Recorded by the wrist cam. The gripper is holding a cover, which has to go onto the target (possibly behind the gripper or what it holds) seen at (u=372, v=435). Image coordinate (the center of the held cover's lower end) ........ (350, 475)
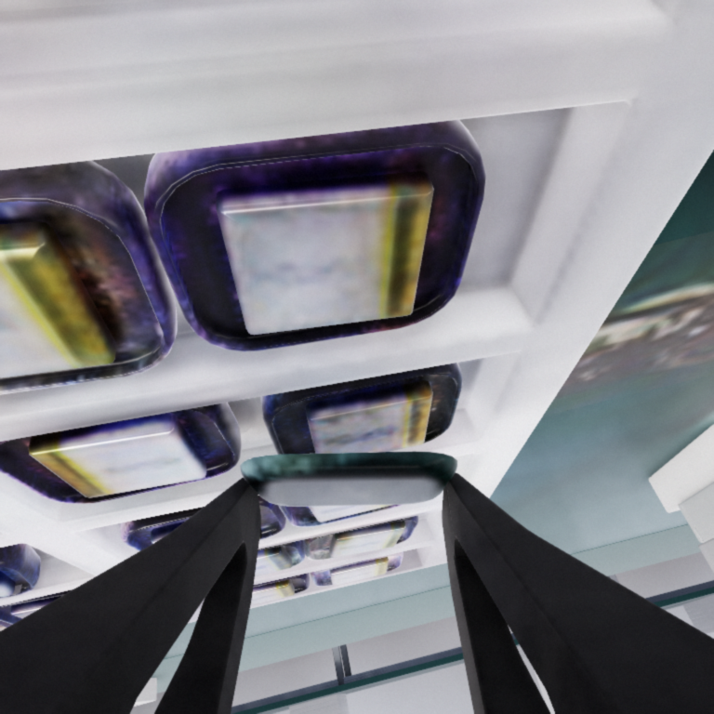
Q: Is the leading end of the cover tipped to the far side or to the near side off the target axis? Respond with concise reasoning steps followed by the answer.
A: Leading end at (350, 475)
10 mm back along its center line: (350, 520)
If it were straight, that would be at (359, 518)
The difference has a component of 1.7 px to the far side
At about 1.37 px/mm, that's 1.7 / 1.37 = 1.2 mm
Its rear end leans asin(1.2 / 10) = 7° that way, so its leading end points to the near side
So: near side
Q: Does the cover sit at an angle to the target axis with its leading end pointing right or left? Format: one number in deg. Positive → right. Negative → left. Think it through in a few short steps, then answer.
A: Leading end at (350, 475)
10 mm back along its center line: (350, 520)
If it were straight, that would be at (359, 518)
The difference has a component of 9.3 px left
At about 4.56 px/mm, that's 9.3 / 4.56 = 2.0 mm
Its rear end leans asin(2.0 / 10) = 12° that way, so its leading end points right
So: 12
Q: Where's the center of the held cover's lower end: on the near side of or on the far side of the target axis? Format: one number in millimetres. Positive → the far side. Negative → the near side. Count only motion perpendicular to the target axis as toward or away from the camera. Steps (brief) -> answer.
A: Leading end at (350, 475), target at (372, 435)
Gap along the axis ≈ 9.4 mm
Pushed straight on, it lands at (342, 439)
Its miss has a component of 3.3 px to the near side
Scale that way ≈ 1.78 px/mm
Offset = 3.3 / 1.78 = 1.9 mm
So: -1.9
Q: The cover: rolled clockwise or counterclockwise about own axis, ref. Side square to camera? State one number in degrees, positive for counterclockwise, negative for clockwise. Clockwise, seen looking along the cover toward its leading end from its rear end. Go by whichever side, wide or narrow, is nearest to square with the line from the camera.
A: 1
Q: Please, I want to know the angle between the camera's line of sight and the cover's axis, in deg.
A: 77°
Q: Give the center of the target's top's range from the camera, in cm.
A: 12.3 cm
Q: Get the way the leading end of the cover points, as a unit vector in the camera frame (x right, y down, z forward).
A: [-0.02, -0.89, 0.45]
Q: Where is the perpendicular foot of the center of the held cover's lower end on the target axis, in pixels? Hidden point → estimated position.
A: (382, 470)
